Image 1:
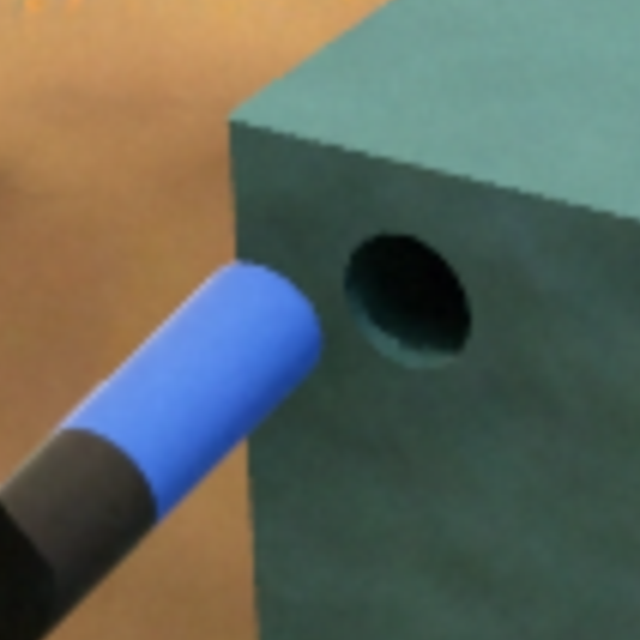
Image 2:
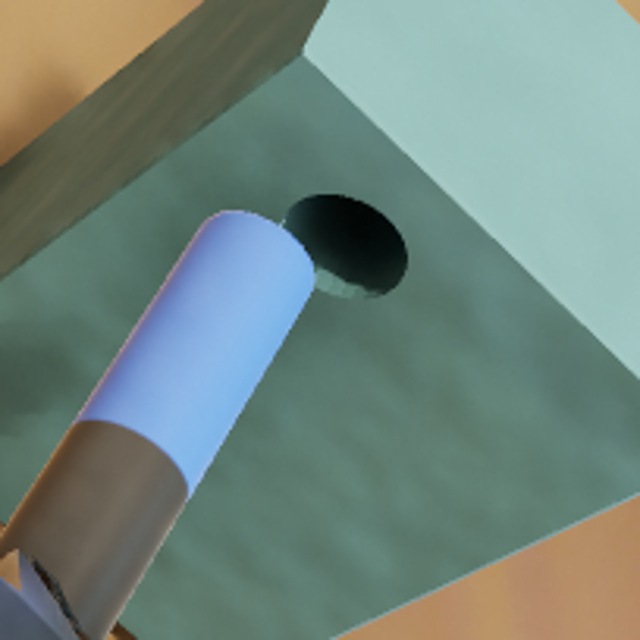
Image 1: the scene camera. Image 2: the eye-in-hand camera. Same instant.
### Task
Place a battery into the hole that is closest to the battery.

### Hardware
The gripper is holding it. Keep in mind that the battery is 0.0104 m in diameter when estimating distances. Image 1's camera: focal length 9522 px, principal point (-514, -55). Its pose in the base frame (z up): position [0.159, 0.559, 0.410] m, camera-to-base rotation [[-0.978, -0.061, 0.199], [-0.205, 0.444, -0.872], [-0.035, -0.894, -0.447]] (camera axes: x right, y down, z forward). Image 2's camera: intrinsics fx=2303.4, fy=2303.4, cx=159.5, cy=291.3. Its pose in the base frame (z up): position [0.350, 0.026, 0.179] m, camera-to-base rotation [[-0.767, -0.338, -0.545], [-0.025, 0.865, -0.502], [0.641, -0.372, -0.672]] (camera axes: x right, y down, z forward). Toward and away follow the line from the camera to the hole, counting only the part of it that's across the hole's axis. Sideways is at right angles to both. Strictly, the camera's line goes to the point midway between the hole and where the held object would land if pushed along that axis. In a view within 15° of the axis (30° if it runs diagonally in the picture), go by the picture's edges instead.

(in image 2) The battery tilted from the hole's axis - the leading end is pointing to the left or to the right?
right
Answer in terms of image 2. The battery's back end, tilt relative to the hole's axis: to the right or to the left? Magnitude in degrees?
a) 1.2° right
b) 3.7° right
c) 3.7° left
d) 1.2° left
c
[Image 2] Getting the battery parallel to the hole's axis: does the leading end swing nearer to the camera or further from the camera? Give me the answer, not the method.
further
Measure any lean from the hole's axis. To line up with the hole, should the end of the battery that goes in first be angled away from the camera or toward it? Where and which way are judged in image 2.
away
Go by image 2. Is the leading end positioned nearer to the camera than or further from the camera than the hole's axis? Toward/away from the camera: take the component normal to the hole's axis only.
nearer
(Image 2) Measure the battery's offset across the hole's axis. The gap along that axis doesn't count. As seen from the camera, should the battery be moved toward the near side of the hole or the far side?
far
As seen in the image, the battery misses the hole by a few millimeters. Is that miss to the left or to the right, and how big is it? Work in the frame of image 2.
To the left, 6 mm
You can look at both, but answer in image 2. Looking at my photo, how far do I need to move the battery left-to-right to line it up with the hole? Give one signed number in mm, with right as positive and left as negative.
+6 mm
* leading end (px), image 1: (274, 310)
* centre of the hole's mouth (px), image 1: (407, 301)
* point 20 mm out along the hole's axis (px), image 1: (262, 408)
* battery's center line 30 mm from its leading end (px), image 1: (55, 528)
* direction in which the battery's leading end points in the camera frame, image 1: [0.59, -0.51, 0.62]
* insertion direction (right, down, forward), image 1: [0.61, -0.37, 0.70]
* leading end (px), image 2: (263, 246)
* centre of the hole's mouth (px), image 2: (342, 247)
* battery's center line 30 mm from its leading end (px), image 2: (91, 523)
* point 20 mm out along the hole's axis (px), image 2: (266, 406)
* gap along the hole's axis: 8 mm
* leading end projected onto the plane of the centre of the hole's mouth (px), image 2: (294, 187)
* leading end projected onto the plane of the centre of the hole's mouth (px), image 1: (331, 269)
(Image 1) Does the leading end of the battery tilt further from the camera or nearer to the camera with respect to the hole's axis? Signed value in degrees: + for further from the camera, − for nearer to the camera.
-6.3
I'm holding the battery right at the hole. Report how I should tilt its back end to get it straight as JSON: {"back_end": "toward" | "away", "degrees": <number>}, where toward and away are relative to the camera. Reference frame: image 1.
{"back_end": "toward", "degrees": 6.3}
